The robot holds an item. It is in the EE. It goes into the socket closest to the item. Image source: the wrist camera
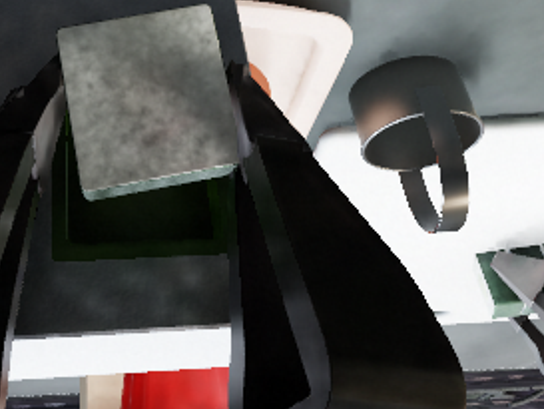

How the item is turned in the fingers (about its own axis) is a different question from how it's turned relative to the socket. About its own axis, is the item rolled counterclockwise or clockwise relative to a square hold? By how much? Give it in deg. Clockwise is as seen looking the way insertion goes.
counterclockwise, 14°
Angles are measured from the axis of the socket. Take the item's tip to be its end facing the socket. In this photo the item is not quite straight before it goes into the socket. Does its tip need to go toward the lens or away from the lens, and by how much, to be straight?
Toward the lens, 21°
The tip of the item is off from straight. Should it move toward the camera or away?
toward
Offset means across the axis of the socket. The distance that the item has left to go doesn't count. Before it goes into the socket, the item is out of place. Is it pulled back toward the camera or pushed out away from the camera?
Pushed out
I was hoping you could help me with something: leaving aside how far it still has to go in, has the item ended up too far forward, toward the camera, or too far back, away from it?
back
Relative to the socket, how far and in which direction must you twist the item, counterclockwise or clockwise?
Twist it 7° clockwise.
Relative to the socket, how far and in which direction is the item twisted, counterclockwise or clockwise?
It's twisted 7° counterclockwise.
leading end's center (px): [144, 113]
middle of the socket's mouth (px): [140, 168]
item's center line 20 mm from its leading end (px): [147, 95]
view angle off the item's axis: 12°
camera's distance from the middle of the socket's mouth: 17.7 cm
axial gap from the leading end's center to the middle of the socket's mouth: 9 mm
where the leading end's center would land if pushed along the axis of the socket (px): [142, 132]
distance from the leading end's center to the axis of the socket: 11 mm
